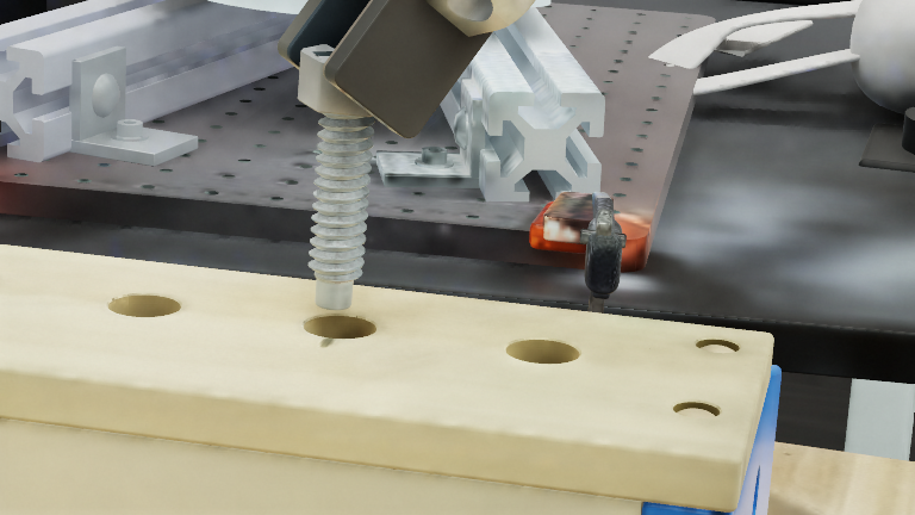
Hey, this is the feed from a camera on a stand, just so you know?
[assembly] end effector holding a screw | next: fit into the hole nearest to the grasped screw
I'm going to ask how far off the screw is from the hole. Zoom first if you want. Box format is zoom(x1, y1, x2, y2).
zoom(170, 80, 510, 420)
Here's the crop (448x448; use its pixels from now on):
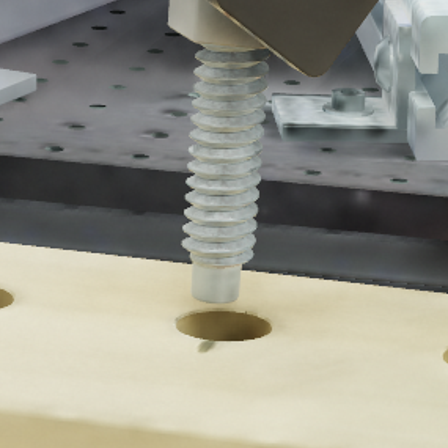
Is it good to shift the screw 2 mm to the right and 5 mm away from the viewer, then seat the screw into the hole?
Not yet. That move goes the wrong way. Shift the screw 2 mm to the right and 5 mm toward the viewer. Then push it straight in.
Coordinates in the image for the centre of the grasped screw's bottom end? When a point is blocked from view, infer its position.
[214, 297]
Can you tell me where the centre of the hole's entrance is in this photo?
[224, 325]
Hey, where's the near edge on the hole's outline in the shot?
[223, 341]
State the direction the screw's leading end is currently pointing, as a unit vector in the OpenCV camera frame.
[-0.09, 0.95, 0.29]
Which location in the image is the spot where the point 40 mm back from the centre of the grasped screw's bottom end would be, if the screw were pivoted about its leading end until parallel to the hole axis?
[224, 40]
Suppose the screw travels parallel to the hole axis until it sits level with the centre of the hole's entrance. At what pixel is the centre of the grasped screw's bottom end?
[214, 313]
